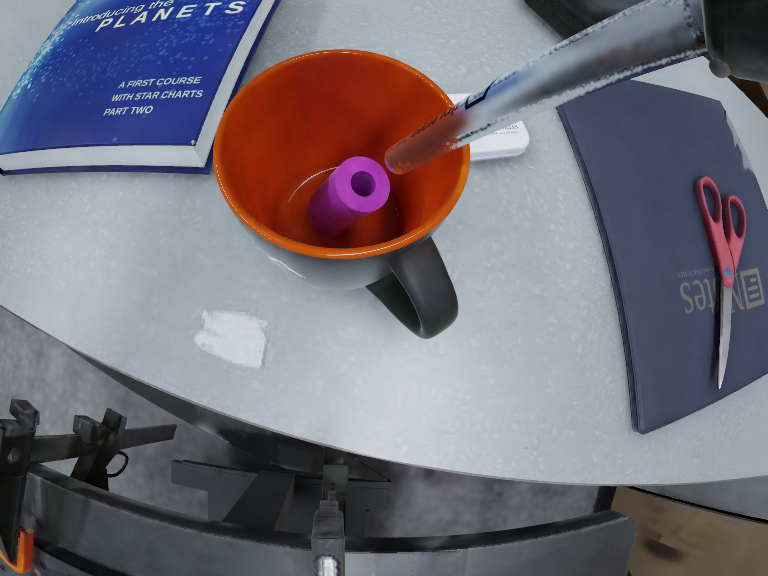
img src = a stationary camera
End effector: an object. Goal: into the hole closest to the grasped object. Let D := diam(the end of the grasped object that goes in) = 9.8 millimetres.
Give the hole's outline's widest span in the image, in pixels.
27 px

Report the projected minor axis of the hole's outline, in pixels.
24 px

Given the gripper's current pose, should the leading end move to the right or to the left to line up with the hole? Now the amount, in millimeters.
left, 0.6 mm

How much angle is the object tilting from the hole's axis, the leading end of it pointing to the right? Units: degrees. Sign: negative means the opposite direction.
3.4

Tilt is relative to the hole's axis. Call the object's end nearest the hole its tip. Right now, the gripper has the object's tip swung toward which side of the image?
Right

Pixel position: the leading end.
[397, 160]

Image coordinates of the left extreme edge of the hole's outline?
[350, 182]

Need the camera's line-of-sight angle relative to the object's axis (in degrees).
27.9 degrees

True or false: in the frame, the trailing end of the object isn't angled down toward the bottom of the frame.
False

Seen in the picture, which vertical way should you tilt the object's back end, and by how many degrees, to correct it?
Up, 5.8°

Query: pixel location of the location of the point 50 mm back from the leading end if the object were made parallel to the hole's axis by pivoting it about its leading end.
[501, 92]

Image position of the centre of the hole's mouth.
[363, 183]

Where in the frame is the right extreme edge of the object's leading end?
[410, 162]

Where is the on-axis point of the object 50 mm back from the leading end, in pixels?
[492, 108]

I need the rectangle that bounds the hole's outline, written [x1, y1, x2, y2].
[350, 171, 375, 196]

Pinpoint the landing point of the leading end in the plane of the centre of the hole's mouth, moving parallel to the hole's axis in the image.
[364, 184]
